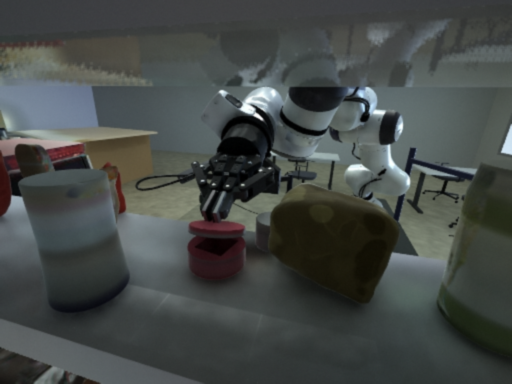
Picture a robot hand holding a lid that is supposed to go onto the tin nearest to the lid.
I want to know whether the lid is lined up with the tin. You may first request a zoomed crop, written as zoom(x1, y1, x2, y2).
zoom(160, 180, 290, 310)
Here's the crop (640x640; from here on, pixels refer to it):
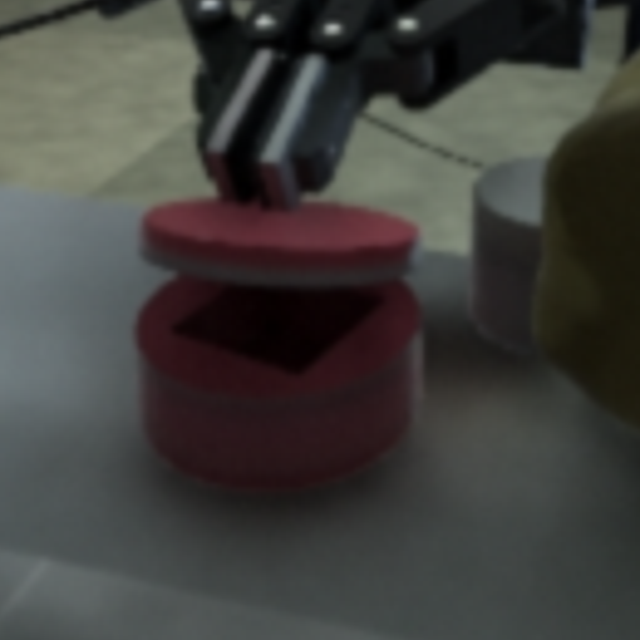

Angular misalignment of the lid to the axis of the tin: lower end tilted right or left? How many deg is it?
Left, 6 degrees

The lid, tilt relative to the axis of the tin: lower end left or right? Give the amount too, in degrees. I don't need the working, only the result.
Left, 6 degrees

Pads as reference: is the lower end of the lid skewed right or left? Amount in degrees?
Unclear from this view: somewhere between 27 degrees left and 7 degrees right. A closer look or another angle would help.

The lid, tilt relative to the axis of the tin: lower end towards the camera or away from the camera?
Towards

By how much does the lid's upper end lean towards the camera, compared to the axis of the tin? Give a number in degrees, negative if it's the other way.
-17

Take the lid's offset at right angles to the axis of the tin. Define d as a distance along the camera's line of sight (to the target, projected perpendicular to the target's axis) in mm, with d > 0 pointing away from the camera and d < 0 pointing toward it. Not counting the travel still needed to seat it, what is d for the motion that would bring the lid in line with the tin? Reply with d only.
-6

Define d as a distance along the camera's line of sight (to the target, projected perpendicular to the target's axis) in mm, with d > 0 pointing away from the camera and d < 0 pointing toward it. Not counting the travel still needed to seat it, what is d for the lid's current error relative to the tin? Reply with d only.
6

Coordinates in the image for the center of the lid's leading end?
[281, 254]

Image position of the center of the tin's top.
[280, 314]

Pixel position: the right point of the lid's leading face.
[419, 261]

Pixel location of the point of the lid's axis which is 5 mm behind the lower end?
[283, 233]

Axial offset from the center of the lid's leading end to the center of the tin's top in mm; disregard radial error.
12 mm

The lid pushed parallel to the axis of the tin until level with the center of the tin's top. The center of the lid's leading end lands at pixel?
[282, 299]
